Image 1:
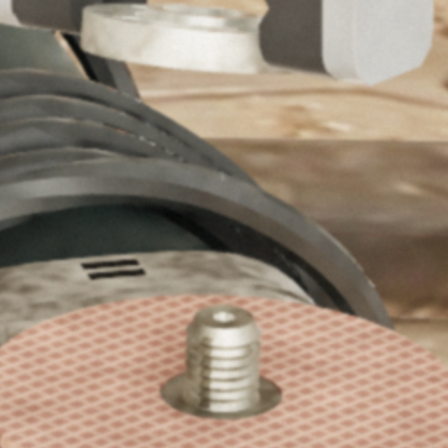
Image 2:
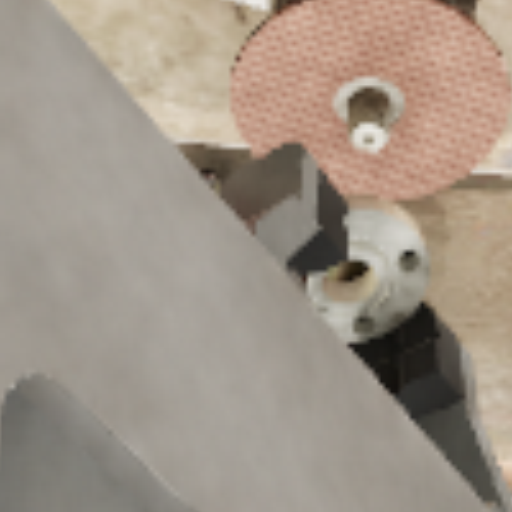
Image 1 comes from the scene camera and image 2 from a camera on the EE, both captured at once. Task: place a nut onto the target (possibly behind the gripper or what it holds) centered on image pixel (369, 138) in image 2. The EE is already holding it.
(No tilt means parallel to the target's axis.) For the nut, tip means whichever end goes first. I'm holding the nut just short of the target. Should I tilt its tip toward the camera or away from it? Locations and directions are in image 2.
Toward the camera.
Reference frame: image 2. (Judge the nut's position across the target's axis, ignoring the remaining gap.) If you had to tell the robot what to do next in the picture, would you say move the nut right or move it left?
I'd say move it right.
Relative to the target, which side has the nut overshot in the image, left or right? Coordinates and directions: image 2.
Left
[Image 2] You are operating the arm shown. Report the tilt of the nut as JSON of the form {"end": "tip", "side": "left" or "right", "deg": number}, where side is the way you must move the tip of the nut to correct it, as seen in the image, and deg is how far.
{"end": "tip", "side": "right", "deg": 9}
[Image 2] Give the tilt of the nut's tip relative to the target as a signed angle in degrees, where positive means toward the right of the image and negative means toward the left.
-9°
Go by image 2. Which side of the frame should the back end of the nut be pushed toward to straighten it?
Left
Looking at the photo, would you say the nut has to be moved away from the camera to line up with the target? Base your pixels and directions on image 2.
Yes
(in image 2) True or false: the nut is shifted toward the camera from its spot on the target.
True
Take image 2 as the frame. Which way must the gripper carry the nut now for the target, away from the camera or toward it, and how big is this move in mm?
Away from the camera, 2.3 mm.
